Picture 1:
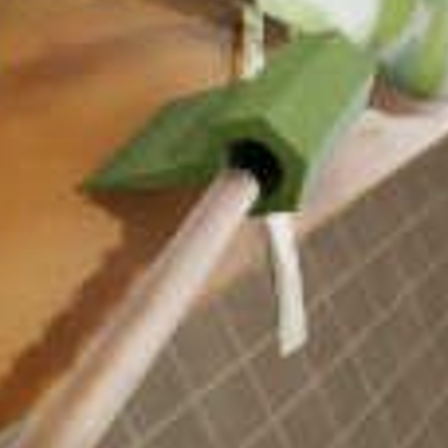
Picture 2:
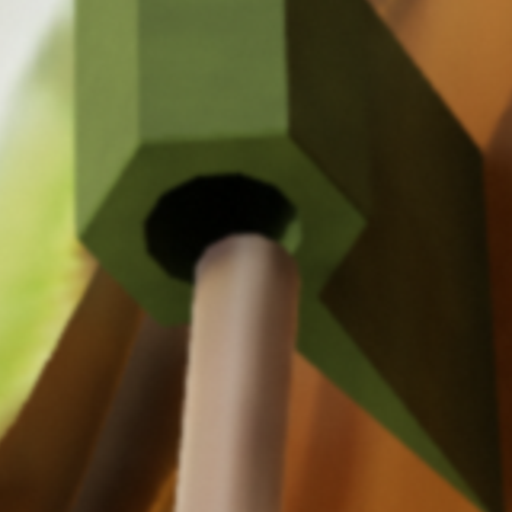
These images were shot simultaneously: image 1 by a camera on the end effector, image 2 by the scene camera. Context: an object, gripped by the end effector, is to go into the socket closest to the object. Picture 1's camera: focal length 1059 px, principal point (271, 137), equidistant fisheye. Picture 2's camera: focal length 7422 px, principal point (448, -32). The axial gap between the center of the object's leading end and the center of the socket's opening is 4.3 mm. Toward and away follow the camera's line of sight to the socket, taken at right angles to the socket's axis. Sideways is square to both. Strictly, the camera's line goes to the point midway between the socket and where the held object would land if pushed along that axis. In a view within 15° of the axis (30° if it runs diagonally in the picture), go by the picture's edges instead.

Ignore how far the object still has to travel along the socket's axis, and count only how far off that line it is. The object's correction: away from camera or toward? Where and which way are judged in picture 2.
Toward the camera.
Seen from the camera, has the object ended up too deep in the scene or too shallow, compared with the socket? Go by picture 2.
Too deep
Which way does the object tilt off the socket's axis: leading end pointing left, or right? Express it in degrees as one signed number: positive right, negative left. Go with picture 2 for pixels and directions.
4
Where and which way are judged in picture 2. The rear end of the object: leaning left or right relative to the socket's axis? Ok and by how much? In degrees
Left, 4°
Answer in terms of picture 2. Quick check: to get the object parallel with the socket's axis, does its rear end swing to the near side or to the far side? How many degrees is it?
Far side, 4°
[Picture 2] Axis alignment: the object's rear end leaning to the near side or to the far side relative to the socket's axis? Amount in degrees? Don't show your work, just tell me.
Near side, 4°
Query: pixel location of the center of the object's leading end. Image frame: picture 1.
(238, 186)
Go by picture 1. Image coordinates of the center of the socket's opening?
(251, 169)
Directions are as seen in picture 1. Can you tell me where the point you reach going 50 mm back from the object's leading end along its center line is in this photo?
(148, 315)
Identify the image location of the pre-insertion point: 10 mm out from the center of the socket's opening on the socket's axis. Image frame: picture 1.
(233, 192)
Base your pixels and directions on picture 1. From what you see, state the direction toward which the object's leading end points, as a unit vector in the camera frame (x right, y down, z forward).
[0.27, -0.39, 0.88]
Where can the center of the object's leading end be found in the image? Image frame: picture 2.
(248, 270)
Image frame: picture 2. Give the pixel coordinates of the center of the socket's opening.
(222, 231)
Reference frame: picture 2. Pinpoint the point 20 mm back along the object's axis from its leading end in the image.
(234, 421)
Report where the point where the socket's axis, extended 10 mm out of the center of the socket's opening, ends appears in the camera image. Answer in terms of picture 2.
(224, 310)
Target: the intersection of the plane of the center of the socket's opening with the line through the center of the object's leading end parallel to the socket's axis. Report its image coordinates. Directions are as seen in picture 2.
(247, 236)
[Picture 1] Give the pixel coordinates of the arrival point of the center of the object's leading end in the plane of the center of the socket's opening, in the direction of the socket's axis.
(246, 176)
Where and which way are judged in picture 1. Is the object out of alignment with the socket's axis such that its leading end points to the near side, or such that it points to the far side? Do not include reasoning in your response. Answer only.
Far side
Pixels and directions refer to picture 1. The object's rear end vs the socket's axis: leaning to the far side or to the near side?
Near side
